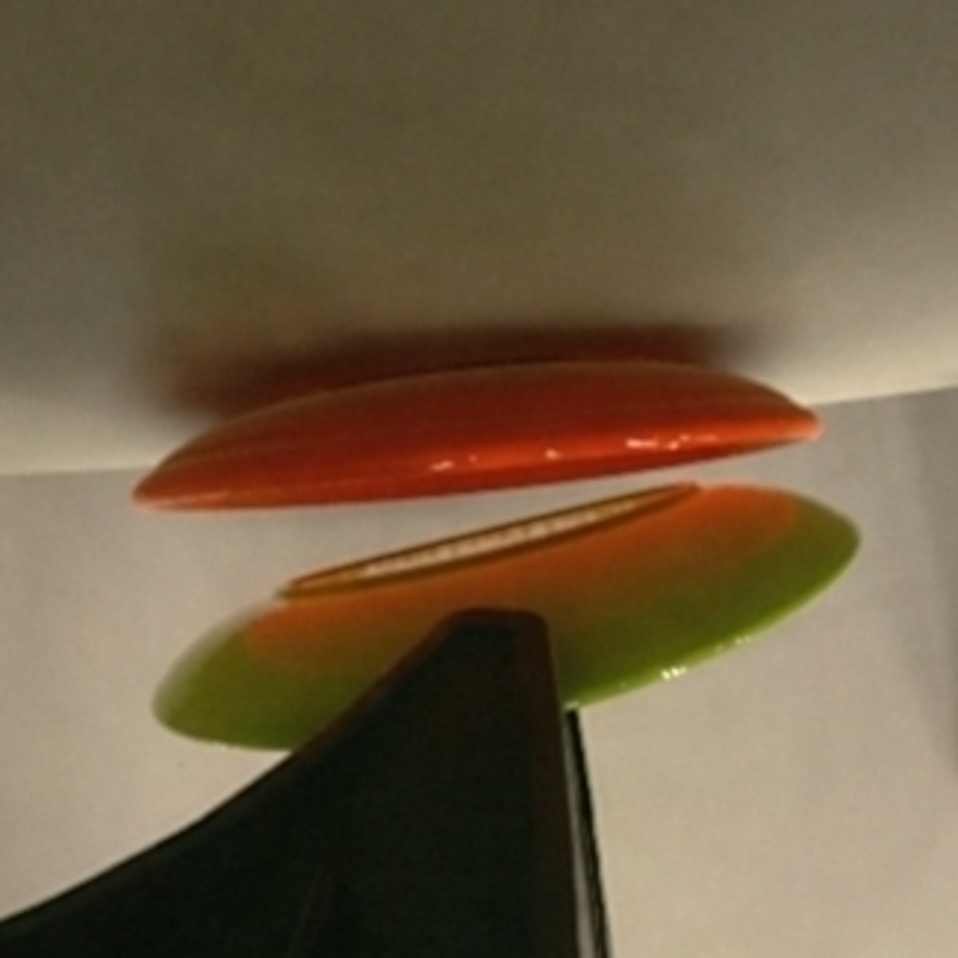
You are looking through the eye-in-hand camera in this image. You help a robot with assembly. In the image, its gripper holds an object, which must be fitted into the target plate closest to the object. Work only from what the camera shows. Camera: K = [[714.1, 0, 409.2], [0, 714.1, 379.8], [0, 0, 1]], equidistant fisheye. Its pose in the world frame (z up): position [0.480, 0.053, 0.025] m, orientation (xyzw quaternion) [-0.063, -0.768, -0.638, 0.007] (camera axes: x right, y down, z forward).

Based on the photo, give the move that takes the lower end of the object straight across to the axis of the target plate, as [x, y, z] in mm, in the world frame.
[0.4, 6.6, 0.0]
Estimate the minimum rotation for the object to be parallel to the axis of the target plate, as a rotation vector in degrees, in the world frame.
[0, 8, 0]
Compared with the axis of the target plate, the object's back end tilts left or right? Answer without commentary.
Right
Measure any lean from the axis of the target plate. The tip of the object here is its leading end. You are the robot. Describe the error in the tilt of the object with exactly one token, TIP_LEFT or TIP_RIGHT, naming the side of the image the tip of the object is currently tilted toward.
TIP_LEFT
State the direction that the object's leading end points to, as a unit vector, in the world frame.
[0.14, -0.01, -0.99]
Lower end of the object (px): (485, 534)
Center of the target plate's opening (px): (479, 486)
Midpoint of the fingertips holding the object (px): (438, 638)
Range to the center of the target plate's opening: 16.2 cm
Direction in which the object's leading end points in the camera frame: [-0.23, -0.96, 0.19]
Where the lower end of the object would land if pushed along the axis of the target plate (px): (480, 485)
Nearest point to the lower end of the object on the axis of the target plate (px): (483, 533)
